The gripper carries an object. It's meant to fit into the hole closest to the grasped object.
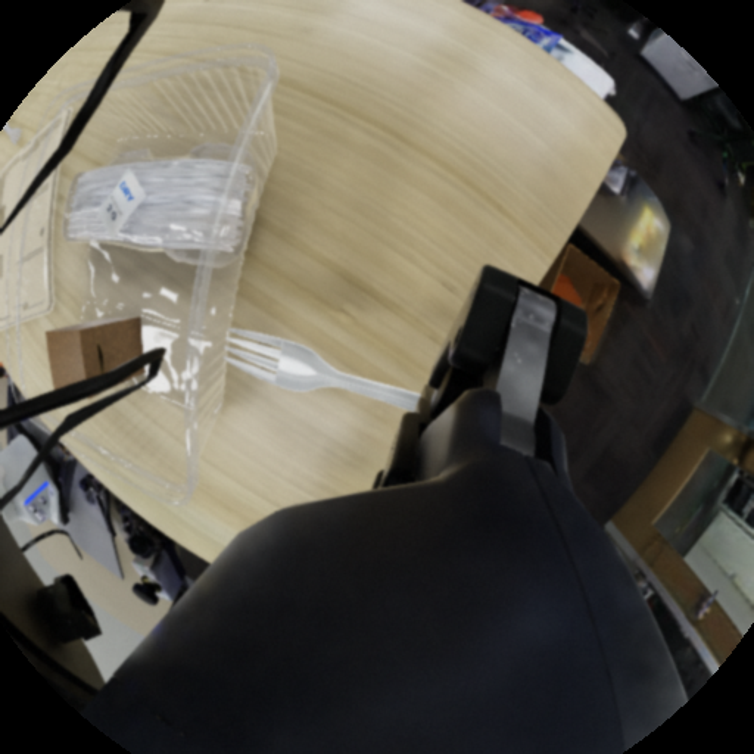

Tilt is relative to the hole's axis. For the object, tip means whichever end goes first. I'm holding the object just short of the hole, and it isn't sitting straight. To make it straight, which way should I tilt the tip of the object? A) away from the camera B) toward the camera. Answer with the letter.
B

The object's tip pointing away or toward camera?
away

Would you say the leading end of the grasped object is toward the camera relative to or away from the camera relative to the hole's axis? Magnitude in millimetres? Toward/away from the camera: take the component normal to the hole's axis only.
10 mm toward

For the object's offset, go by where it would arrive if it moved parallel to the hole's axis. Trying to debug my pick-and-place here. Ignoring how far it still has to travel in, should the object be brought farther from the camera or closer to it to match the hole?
Farther

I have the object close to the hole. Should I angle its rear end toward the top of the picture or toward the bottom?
Top
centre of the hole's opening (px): [101, 360]
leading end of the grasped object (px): [225, 342]
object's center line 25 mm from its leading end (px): [262, 355]
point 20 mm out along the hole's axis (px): [116, 361]
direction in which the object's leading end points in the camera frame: [-0.95, -0.31, 0.00]
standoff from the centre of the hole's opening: 124 mm
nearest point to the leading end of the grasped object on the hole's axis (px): [231, 367]
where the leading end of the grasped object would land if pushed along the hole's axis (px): [93, 341]
